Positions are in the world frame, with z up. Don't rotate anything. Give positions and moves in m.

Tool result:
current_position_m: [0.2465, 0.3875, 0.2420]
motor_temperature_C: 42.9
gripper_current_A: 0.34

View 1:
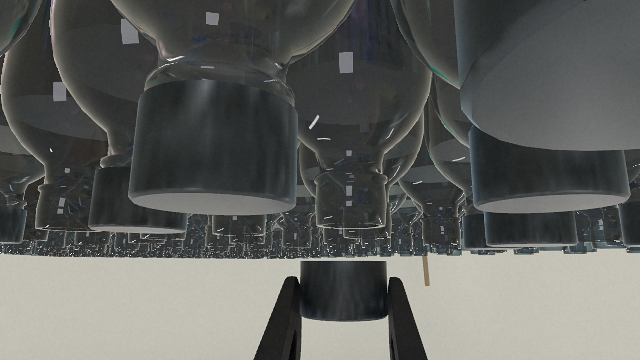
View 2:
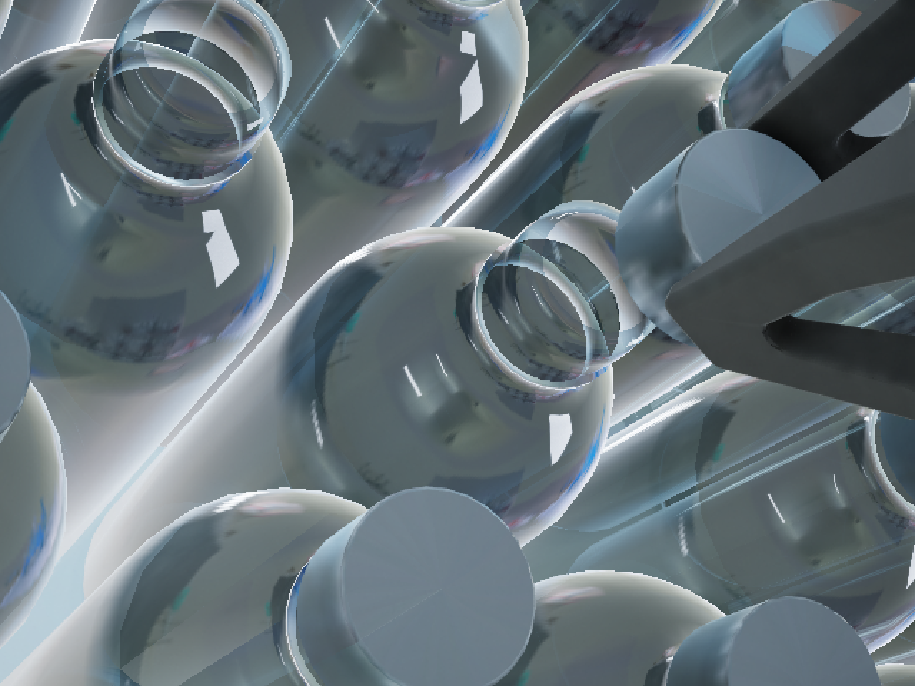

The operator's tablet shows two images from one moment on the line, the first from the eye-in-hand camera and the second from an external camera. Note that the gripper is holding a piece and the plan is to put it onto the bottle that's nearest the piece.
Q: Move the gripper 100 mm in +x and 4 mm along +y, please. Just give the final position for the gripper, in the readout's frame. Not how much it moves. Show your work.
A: Now at [0.2465, 0.3875, 0.2420]
Move by [0.1000, 0.0040, 0.0000]
x: 0.2465 + 0.1000 = 0.3465
y: 0.3875 + 0.0040 = 0.3915
z: 0.2420 + 0.0000 = 0.2420
Final answer: [0.3465, 0.3915, 0.2420]

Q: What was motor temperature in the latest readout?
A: 42.9 C
